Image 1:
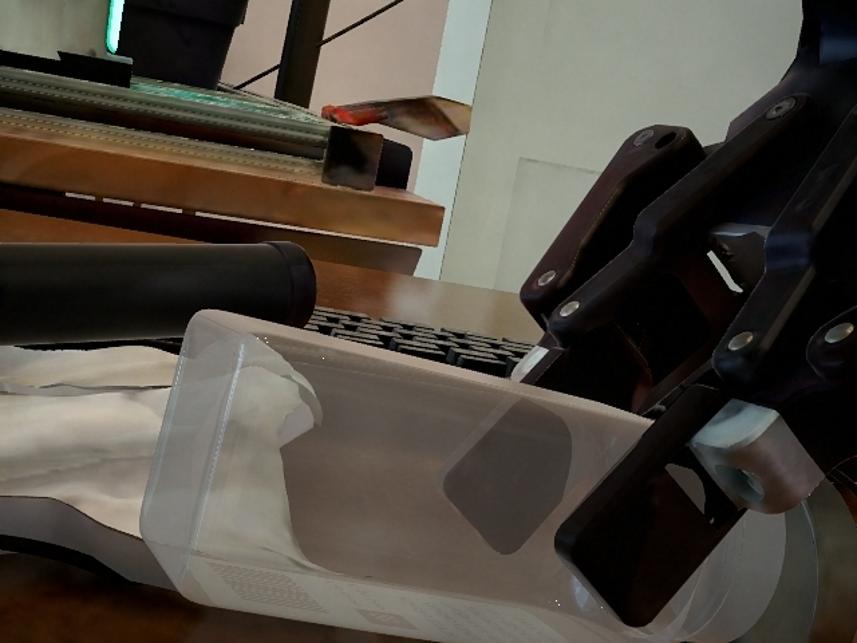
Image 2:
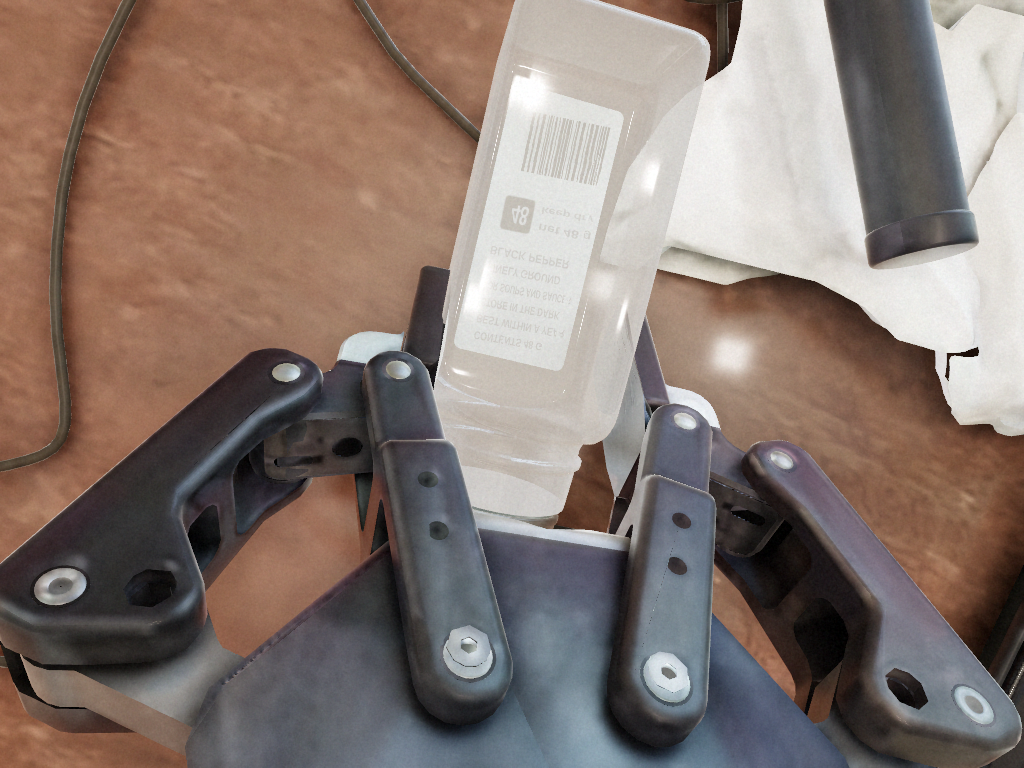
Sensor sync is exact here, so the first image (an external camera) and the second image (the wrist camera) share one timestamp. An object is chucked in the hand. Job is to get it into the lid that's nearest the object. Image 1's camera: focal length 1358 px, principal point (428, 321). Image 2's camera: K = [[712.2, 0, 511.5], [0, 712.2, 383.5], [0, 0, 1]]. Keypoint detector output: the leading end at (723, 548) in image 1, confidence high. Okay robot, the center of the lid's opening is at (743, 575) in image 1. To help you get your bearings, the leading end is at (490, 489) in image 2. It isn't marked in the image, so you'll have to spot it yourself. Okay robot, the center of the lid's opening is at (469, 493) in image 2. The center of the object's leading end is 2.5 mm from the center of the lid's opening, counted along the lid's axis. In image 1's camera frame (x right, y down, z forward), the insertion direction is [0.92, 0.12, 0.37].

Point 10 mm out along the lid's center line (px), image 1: (698, 572)
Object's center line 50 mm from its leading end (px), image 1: (494, 503)
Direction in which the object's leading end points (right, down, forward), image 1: [0.89, 0.23, 0.39]
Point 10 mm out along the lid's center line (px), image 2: (479, 453)
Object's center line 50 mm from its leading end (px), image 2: (539, 286)
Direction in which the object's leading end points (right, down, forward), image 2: [-0.23, 0.97, 0.09]
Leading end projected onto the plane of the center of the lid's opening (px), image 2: (487, 499)
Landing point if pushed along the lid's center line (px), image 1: (734, 549)
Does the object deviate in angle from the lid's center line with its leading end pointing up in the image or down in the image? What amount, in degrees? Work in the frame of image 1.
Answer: Down, 6 degrees
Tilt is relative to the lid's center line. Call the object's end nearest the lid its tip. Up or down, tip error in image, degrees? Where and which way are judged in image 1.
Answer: Down 6°
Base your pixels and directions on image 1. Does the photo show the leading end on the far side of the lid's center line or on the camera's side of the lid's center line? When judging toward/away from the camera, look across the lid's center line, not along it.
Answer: Far side
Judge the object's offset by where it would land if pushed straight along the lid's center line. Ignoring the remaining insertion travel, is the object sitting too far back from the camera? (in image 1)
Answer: Yes.
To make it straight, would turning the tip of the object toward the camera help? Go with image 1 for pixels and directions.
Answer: Yes
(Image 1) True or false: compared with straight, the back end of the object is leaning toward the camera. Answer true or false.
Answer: true
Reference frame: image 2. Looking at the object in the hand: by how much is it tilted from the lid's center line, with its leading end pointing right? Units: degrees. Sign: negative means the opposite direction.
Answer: 0
